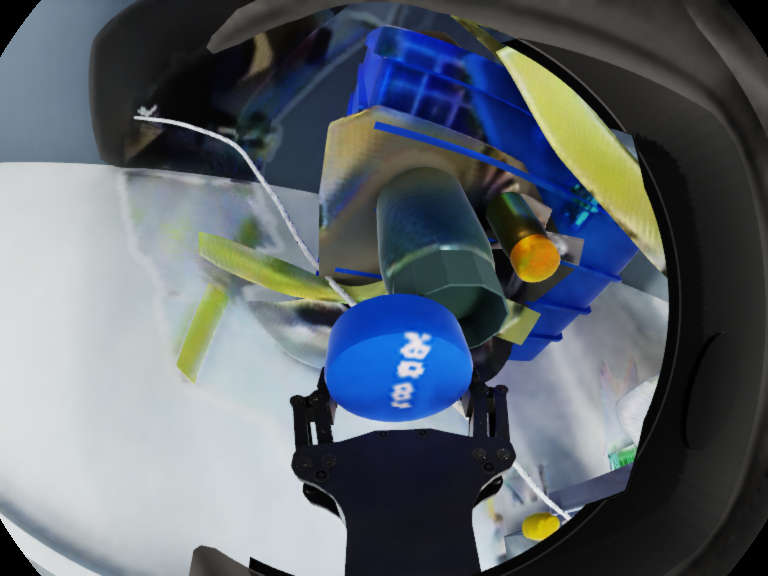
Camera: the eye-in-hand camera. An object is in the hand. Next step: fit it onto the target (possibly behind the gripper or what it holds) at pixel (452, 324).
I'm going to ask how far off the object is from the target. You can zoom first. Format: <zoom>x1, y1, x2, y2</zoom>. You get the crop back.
<zoom>160, 140, 580, 560</zoom>
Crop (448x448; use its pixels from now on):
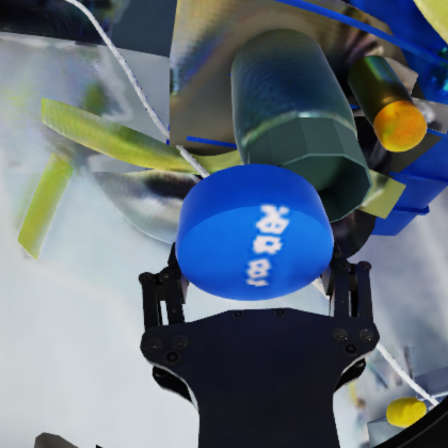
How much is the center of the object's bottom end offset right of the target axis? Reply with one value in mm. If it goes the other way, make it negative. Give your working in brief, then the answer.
Leading end at (251,221), target at (312,196)
Gap along the axis ≈ 9.1 mm
Pushed straight on, it lands at (250,207)
Its miss has a component of 62.8 px left
Scale that way ≈ 1.9 px/mm
Offset = 62.8 / 1.9 = 33.1 mm
Answer: -33.1
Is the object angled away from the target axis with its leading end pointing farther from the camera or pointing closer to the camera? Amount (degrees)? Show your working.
If it were straight, the object would be seen about 58° from end-on
It's seen about 45° from end-on
Its tail end leans 58 - 45 = 13° closer to the camera, so its leading end points farther from the camera
Answer: 13° farther
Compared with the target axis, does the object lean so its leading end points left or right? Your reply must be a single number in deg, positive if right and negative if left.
-1
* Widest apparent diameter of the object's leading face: 142 px
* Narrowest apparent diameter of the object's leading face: 100 px
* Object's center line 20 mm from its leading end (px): (254,251)
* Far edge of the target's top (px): (312,228)
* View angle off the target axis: 56°
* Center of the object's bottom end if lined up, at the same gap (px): (315,211)
